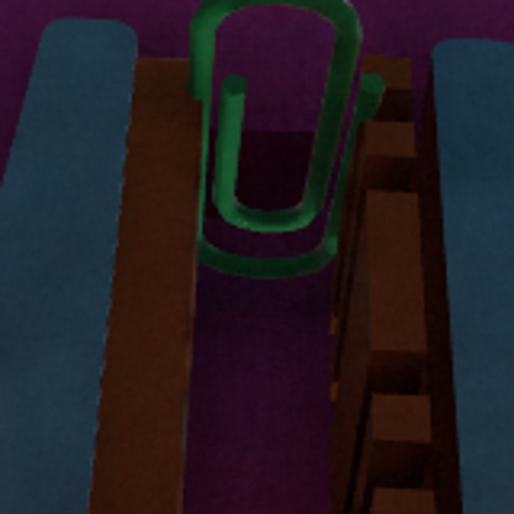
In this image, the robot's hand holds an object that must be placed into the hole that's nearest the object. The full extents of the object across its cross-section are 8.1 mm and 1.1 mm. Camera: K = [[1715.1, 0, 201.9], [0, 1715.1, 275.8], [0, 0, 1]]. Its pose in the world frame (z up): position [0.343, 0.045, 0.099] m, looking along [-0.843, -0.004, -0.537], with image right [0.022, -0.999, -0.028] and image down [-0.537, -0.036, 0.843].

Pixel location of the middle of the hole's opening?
x=213, y=172
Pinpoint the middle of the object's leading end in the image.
x=257, y=271
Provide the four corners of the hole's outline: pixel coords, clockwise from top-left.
x=103, y=124, x=327, y=132, x=326, y=222, x=97, y=213
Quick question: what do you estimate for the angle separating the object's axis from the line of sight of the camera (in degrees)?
21 degrees
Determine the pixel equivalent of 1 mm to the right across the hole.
18.2
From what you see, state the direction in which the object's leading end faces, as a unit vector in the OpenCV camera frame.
[-0.03, 0.36, 0.93]
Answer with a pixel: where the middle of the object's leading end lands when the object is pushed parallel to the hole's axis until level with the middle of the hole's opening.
x=256, y=280
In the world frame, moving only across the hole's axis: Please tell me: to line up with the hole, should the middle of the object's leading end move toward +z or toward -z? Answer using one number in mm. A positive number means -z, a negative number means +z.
6.1
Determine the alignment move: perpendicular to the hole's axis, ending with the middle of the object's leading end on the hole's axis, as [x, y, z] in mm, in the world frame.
[1.3, 2.5, -6.1]
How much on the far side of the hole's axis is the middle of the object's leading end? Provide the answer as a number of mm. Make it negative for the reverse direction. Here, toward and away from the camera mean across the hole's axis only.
-6.1
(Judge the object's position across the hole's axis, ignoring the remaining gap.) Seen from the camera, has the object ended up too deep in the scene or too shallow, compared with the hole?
Too shallow
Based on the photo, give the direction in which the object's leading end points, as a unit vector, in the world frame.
[-0.98, 0.01, -0.20]
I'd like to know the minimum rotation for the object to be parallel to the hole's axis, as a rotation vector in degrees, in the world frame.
[0, -1, 1]
